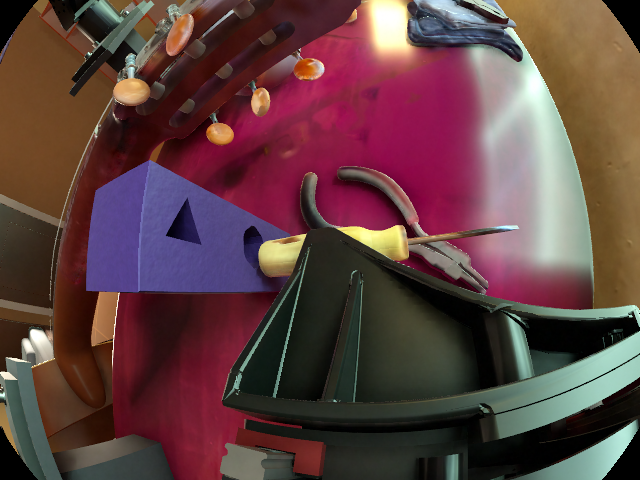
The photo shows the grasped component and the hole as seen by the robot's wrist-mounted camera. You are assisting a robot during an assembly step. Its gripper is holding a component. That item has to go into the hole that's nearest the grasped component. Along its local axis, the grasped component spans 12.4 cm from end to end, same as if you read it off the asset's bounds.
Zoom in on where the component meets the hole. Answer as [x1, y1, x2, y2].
[160, 140, 400, 380]
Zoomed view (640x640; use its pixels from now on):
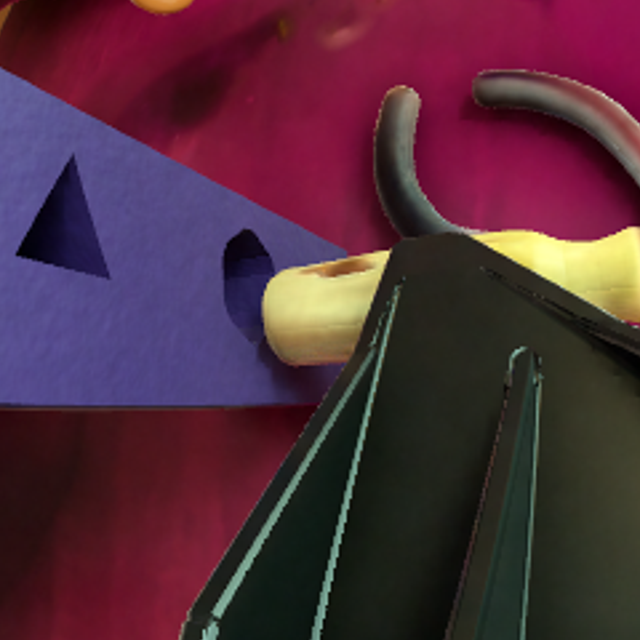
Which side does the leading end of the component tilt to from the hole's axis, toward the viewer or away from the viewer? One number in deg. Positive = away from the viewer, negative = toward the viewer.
-1
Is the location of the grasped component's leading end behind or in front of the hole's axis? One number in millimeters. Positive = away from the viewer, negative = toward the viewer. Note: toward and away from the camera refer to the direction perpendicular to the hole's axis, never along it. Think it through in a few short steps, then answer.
Leading end at (281, 318), hole at (251, 285)
Gap along the axis ≈ 3.4 mm
Pushed straight in, it lands at (265, 320)
Its miss has a component of 9.7 px away from the viewer
Scale that way ≈ 2.57 px/mm
Offset = 9.7 / 2.57 = 3.8 mm
Answer: 3.8
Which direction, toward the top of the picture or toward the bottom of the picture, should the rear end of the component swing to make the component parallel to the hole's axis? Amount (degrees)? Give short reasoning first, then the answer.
Leading end at (281, 318)
50 mm back along its center line: (557, 285)
If it were straight, that would be at (557, 287)
The difference has a component of 1.9 px toward the top of the picture
At about 6.05 px/mm, that's 1.9 / 6.05 = 0.3 mm
Its rear end leans asin(0.3 / 50) = 0° that way
Answer: 0°
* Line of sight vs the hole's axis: 61°
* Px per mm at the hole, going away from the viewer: 2.6
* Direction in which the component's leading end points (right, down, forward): [-0.97, 0.13, 0.23]
